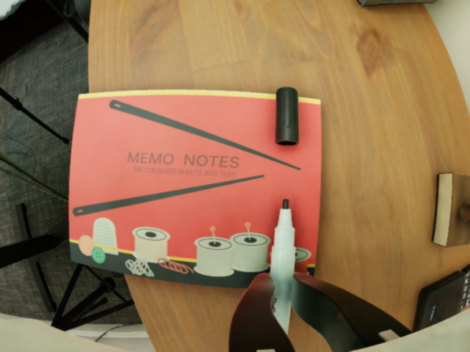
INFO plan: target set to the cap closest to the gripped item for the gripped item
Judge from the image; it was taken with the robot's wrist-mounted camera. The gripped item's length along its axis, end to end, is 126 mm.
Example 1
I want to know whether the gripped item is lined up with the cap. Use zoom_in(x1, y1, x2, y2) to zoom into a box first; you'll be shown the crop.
zoom_in(170, 90, 330, 250)
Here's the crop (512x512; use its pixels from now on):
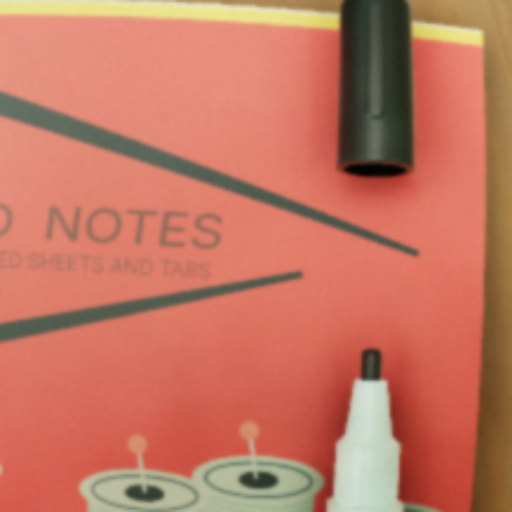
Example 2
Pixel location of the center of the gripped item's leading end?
(371, 348)
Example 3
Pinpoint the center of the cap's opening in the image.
(375, 170)
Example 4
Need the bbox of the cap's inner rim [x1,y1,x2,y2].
[343, 162, 407, 176]
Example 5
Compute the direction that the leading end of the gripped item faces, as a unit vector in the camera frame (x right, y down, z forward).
[0.04, -1.00, 0.08]
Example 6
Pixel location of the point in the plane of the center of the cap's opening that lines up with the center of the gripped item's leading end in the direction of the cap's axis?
(377, 172)
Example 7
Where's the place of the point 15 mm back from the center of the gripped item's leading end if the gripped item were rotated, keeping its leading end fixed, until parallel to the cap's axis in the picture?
(367, 428)
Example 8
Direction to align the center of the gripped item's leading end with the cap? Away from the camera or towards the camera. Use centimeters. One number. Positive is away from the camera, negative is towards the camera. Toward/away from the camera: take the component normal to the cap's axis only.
-0.23
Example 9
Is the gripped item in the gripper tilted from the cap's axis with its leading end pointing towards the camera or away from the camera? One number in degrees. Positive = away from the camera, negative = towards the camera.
0
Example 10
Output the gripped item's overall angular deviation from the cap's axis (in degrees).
1
